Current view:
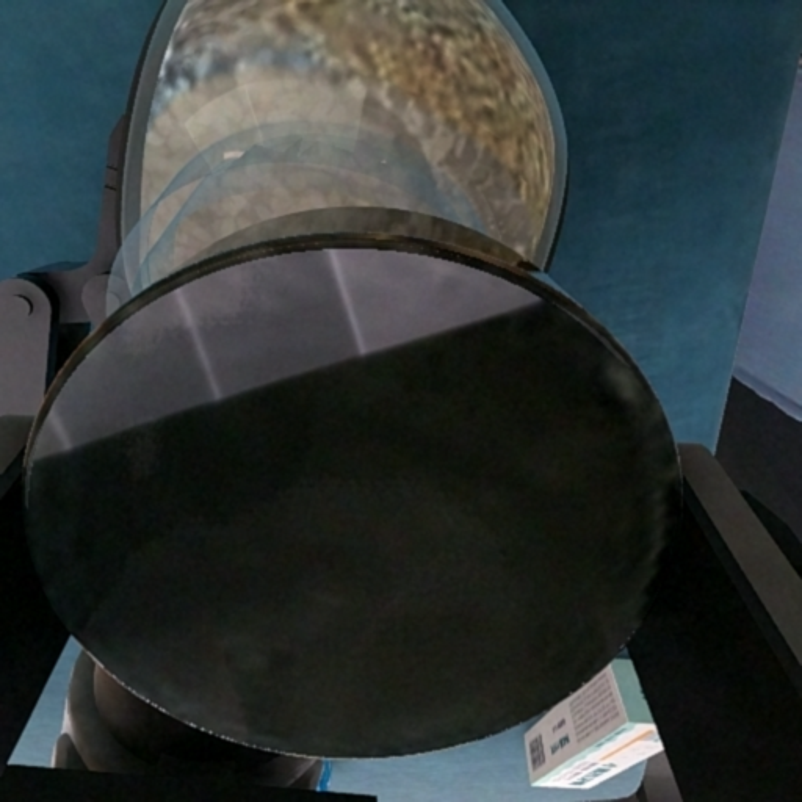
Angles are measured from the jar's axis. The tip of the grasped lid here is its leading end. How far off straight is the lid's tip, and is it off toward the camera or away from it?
16.8°, away from the camera

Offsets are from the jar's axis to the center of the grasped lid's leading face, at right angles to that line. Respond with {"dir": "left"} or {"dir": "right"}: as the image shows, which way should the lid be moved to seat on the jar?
{"dir": "left"}

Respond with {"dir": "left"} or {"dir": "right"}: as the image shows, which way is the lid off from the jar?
{"dir": "right"}

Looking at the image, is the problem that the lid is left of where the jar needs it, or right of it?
It's right of it.
